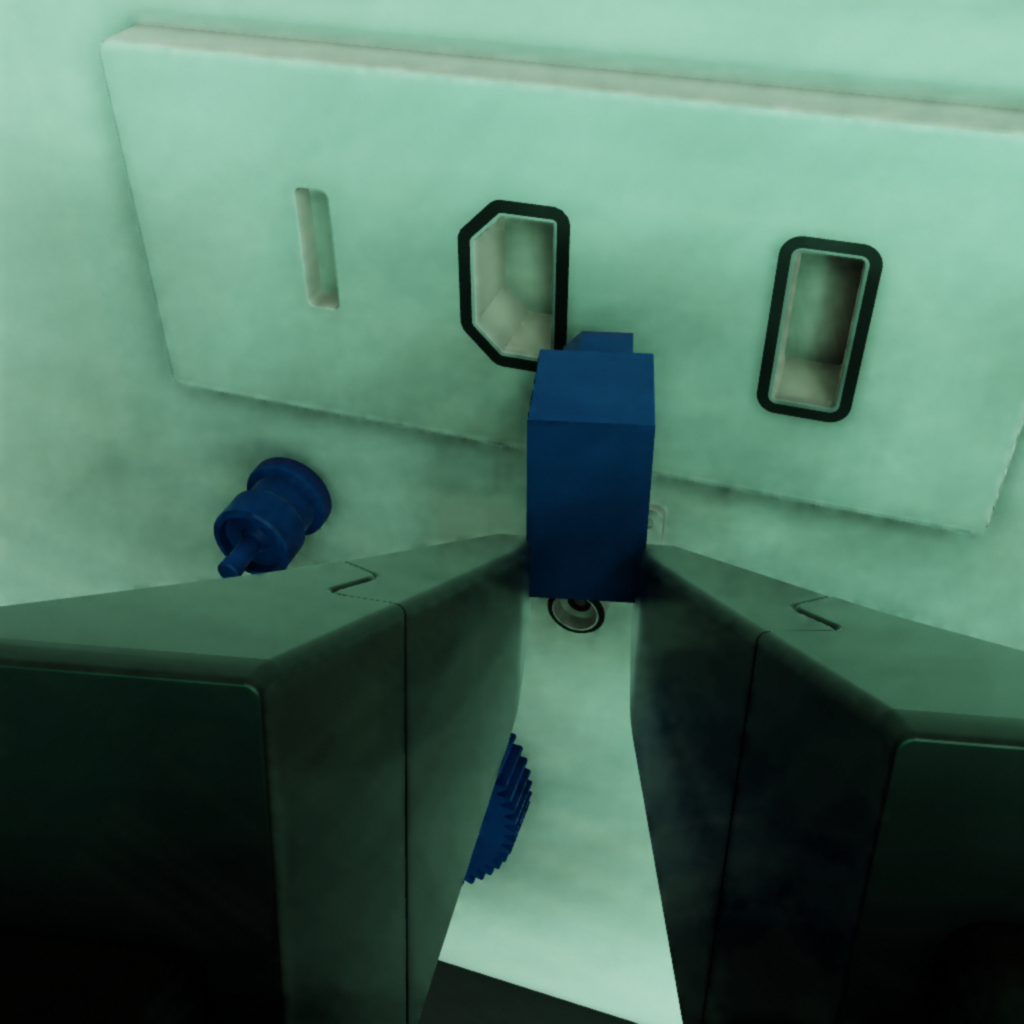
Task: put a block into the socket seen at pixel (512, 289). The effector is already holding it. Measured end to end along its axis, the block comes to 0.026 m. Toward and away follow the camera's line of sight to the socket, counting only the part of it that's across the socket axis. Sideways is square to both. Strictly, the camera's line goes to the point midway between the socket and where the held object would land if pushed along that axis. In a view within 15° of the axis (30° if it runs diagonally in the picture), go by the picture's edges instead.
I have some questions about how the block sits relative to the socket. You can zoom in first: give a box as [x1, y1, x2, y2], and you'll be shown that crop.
[300, 80, 850, 630]
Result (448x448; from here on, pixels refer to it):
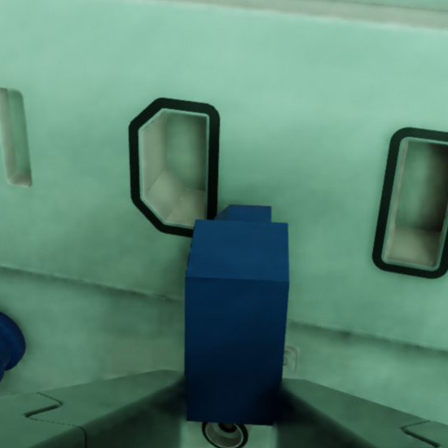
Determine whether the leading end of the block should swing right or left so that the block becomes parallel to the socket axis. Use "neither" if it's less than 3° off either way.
Right
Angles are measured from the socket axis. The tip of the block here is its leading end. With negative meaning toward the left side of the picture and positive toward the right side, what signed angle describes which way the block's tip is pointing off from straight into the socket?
-9°
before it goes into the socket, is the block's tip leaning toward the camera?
no
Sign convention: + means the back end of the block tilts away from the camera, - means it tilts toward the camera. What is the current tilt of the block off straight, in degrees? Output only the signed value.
-11
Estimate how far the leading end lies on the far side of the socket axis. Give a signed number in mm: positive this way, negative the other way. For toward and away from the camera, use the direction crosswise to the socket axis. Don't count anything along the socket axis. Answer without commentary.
+0.4
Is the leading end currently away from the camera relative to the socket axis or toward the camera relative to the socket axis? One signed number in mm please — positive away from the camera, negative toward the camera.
+0.4
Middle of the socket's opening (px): (173, 170)
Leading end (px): (241, 257)
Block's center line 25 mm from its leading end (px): (234, 349)
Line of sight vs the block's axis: 27°
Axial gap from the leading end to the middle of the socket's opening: 9.8 mm
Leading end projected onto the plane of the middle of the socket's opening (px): (257, 225)
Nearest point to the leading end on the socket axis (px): (151, 199)
